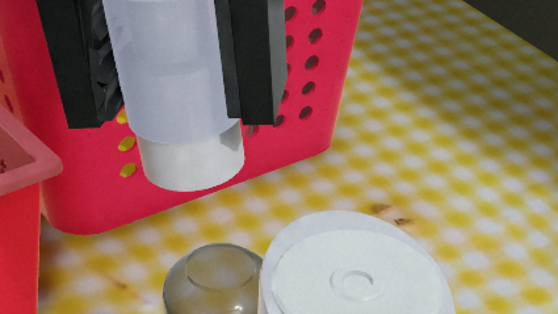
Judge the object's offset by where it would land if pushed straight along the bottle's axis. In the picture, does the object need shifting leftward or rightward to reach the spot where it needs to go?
It needs shifting rightward.
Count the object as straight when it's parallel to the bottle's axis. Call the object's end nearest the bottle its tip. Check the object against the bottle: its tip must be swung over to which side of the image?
Left
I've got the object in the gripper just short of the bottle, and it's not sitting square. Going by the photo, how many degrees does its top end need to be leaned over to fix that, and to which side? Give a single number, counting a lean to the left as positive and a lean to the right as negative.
-6°
